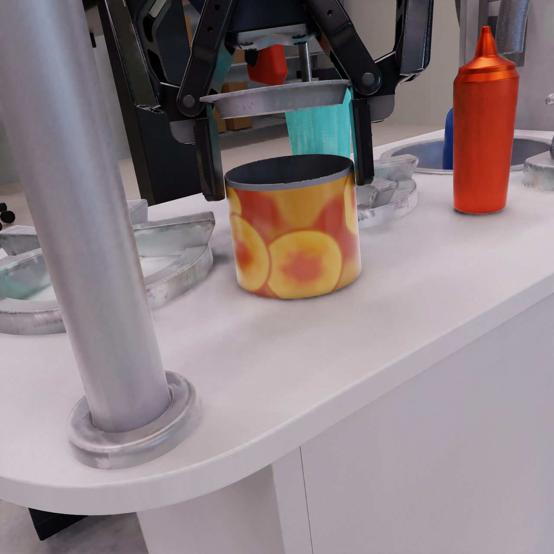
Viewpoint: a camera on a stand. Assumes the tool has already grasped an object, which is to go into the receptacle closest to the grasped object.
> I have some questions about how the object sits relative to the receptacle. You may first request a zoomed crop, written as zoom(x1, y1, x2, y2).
zoom(180, 40, 400, 260)
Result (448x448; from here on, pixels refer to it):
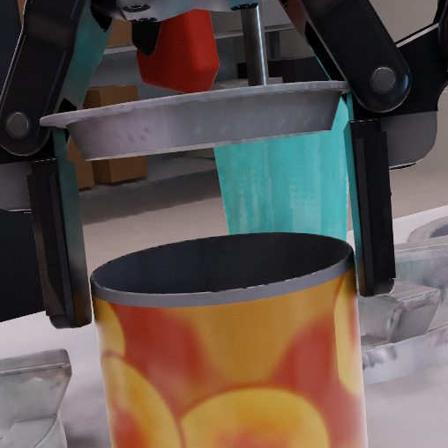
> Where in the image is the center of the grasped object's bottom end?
(207, 145)
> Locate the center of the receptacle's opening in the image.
(220, 260)
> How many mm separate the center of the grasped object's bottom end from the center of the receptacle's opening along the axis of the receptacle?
26.3 mm
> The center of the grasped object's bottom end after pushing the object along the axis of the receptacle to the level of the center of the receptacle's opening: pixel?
(218, 261)
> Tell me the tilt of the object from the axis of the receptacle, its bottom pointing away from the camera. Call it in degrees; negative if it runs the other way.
-6.9
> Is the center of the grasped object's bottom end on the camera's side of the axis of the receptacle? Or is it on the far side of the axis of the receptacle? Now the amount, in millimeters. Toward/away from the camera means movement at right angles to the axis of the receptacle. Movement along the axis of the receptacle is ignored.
camera's side, 1.2 mm
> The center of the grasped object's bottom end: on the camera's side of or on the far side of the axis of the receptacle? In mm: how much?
camera's side, 1.2 mm
